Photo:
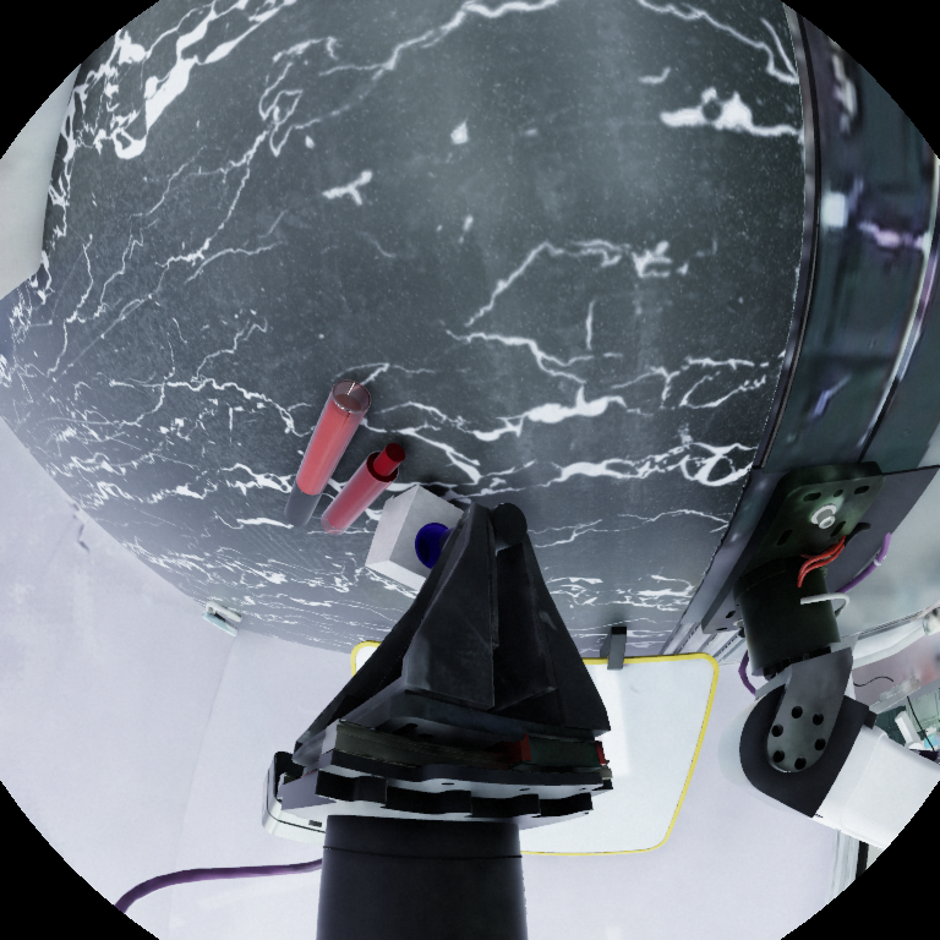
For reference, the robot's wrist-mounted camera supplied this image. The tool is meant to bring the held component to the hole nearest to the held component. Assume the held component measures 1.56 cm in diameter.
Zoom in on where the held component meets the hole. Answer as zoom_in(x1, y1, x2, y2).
zoom_in(380, 460, 550, 630)
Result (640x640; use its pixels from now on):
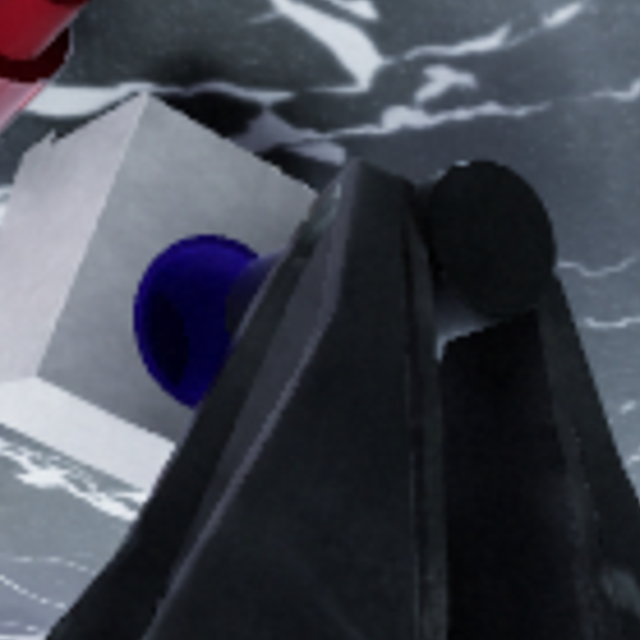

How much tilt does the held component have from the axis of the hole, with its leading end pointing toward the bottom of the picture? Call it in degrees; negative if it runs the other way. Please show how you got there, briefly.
Leading end at (282,320)
30 mm back along its center line: (437,260)
If it were straight, that would be at (440,283)
The difference has a component of 23.0 px toward the top of the picture
At about 10.06 px/mm, that's 23.0 / 10.06 = 2.3 mm
Its rear end leans asin(2.3 / 30) = 4° that way, so its leading end points toward the bottom of the picture
Final answer: +4

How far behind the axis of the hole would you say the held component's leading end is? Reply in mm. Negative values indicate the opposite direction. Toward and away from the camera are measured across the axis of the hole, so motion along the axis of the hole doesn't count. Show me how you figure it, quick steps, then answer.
Leading end at (282,320), hole at (214,323)
Gap along the axis ≈ 1.0 mm
Pushed straight in, it lands at (277,321)
Its miss has a component of 61.3 px away from the viewer
Scale that way ≈ 7.48 px/mm
Offset = 61.3 / 7.48 = 8.2 mm
Final answer: +8.2

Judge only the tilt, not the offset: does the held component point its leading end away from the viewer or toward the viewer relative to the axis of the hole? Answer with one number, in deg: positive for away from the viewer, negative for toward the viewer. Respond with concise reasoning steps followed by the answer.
Leading end at (282,320)
30 mm back along its center line: (437,260)
If it were straight, that would be at (440,283)
The difference has a component of 2.6 px away from the viewer
At about 7.88 px/mm, that's 2.6 / 7.88 = 0.3 mm
Its rear end leans asin(0.3 / 30) = 1° that way, so its leading end points toward the viewer
Final answer: -1
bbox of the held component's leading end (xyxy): [223, 255, 338, 386]
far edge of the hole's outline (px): (280,308)
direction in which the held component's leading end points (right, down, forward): [-0.54, 0.35, 0.76]
